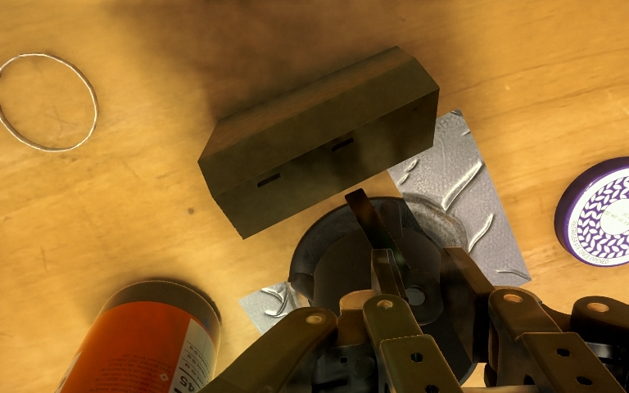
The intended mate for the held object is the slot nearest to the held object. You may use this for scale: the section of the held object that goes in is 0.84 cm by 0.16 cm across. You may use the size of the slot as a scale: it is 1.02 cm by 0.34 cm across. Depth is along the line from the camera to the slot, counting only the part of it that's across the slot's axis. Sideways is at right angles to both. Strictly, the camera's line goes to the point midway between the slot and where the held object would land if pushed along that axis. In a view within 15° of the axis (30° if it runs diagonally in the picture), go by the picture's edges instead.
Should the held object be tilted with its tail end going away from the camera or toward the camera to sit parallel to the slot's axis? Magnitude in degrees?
3° toward
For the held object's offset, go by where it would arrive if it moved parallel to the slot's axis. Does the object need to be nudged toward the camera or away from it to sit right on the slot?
Toward it
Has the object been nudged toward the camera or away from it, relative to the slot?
Away from it
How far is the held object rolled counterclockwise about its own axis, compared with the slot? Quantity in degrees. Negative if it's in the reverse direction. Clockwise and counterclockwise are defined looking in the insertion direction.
-6
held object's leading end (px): (352, 191)
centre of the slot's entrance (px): (342, 144)
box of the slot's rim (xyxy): [331, 137, 354, 151]
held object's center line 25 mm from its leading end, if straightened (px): (383, 242)
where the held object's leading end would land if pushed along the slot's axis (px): (334, 161)
